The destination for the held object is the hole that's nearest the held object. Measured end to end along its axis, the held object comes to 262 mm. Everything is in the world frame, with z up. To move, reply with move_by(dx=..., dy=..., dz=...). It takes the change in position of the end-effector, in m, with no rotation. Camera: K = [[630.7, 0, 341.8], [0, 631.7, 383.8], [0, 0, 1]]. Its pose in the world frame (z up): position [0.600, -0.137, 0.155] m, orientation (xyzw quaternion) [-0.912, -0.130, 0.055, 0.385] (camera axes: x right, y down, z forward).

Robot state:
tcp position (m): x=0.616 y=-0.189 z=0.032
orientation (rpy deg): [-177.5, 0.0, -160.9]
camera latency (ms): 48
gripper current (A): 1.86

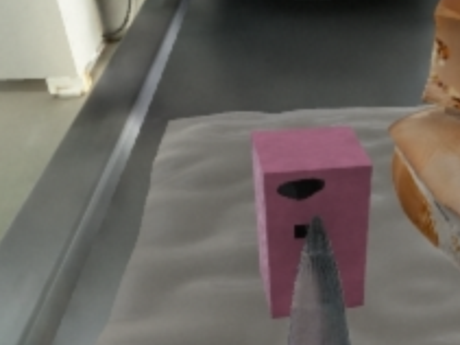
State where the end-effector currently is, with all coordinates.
x=0.616 y=-0.189 z=0.032
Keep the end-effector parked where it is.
move_by(dx=0.000, dy=0.000, dz=0.000)
